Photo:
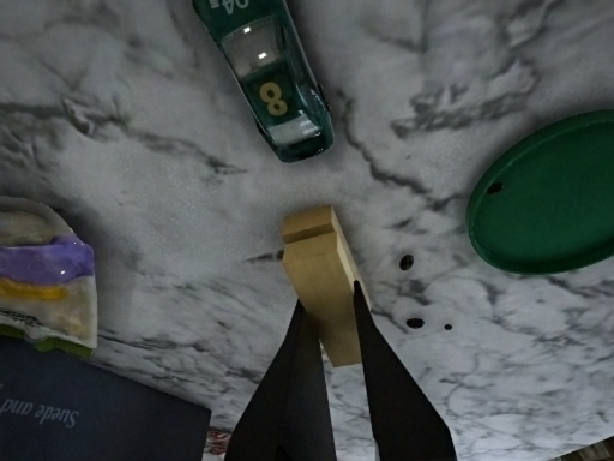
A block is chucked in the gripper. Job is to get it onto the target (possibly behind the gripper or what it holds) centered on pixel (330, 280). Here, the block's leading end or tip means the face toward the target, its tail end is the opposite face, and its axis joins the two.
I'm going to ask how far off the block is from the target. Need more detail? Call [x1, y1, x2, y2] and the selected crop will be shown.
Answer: [240, 210, 430, 400]
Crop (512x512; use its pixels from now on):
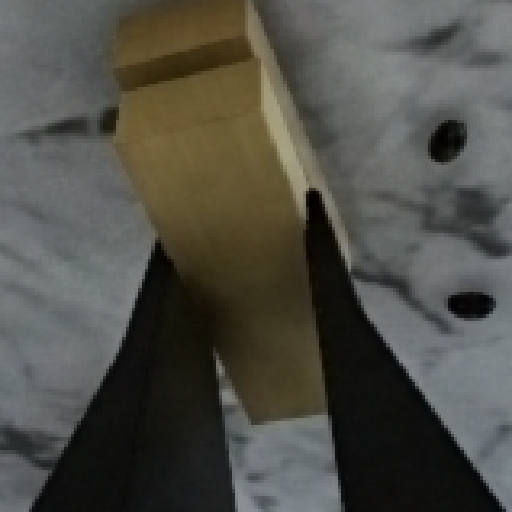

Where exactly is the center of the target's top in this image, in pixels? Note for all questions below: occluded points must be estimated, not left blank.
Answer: (244, 189)

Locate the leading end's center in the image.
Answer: (255, 229)

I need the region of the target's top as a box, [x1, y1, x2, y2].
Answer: [107, 32, 355, 307]

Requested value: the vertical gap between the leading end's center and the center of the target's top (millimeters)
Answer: 8

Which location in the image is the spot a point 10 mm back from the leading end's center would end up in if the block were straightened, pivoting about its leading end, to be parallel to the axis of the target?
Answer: (256, 273)

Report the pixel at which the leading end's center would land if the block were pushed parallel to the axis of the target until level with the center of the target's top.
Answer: (254, 196)

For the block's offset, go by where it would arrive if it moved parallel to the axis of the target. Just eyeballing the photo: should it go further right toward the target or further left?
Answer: It should go further left.

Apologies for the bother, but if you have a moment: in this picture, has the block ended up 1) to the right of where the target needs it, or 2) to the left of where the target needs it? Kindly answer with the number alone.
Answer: 1

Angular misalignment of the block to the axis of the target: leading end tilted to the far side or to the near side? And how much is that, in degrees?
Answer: 8° to the far side

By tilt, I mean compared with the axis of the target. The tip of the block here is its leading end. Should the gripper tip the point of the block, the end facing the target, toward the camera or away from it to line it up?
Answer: Toward the camera

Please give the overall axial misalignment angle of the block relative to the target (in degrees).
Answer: 8
